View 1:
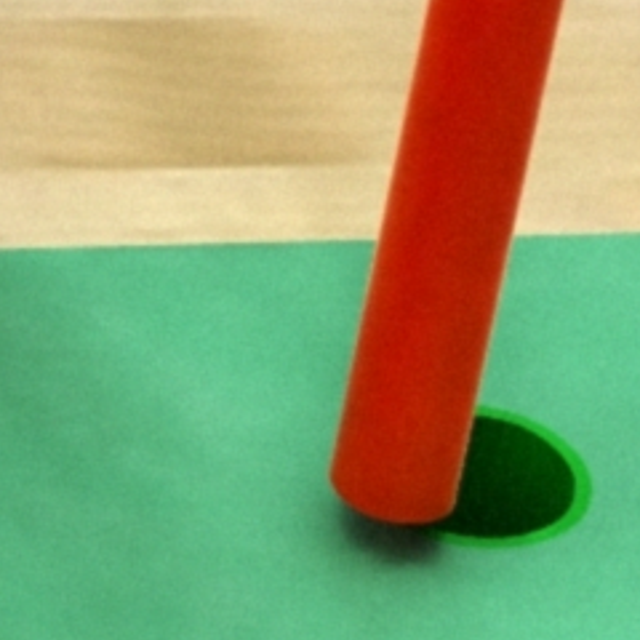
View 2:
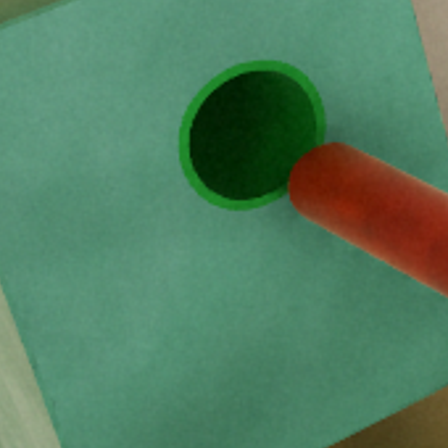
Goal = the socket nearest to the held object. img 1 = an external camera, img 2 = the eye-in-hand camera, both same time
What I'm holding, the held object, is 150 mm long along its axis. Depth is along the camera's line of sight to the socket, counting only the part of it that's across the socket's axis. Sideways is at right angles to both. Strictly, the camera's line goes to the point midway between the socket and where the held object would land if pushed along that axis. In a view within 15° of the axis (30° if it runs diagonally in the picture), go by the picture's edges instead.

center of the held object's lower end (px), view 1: (391, 487)
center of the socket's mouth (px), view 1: (473, 475)
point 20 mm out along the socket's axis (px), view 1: (503, 243)
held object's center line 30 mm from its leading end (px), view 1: (470, 117)
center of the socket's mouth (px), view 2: (253, 135)
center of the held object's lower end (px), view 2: (328, 182)
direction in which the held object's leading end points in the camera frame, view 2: [-0.48, -0.21, 0.85]
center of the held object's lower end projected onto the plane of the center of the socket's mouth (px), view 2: (315, 174)
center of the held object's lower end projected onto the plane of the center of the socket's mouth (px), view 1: (387, 525)
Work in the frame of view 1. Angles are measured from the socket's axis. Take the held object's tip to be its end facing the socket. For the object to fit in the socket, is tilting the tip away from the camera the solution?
Yes
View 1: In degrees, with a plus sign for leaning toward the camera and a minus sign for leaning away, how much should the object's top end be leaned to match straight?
+4.5°
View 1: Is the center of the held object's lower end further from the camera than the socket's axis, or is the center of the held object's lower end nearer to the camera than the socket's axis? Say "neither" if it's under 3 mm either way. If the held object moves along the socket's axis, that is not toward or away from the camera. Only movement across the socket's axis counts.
nearer
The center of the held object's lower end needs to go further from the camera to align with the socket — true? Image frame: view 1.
yes
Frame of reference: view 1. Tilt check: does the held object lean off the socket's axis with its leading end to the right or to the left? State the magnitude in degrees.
left, 4.4 degrees
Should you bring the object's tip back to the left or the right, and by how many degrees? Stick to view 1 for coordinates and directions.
The right, 4.4°
